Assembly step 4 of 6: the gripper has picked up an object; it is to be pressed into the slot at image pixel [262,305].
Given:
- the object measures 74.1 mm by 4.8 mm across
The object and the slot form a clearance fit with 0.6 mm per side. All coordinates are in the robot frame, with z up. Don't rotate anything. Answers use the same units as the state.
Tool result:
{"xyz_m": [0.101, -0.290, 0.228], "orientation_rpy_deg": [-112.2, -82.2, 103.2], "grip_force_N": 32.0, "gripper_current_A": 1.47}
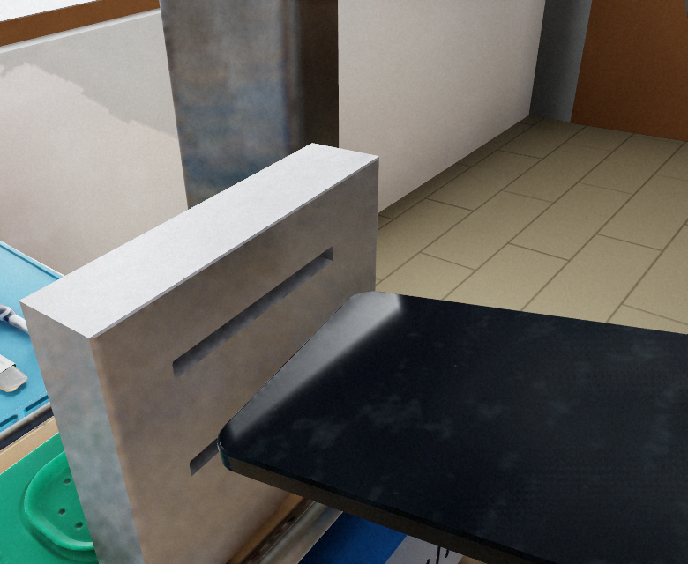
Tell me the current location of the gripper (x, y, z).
[0.101, -0.290, 0.228]
